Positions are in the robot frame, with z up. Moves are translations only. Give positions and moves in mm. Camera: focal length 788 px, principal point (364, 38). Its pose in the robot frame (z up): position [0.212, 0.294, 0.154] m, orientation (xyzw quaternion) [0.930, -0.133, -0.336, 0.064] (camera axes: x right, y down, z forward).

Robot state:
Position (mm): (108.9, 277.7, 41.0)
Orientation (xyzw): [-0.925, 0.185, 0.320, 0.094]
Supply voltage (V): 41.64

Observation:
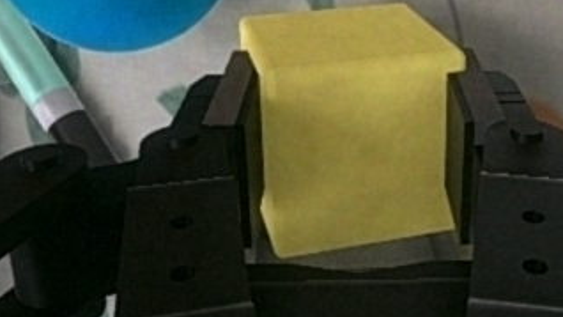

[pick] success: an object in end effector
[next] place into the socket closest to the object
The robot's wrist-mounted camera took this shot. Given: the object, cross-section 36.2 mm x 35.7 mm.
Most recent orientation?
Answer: [-0.925, 0.185, 0.320, 0.094]
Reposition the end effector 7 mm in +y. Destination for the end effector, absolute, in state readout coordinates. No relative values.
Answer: (108.9, 284.7, 41.0)
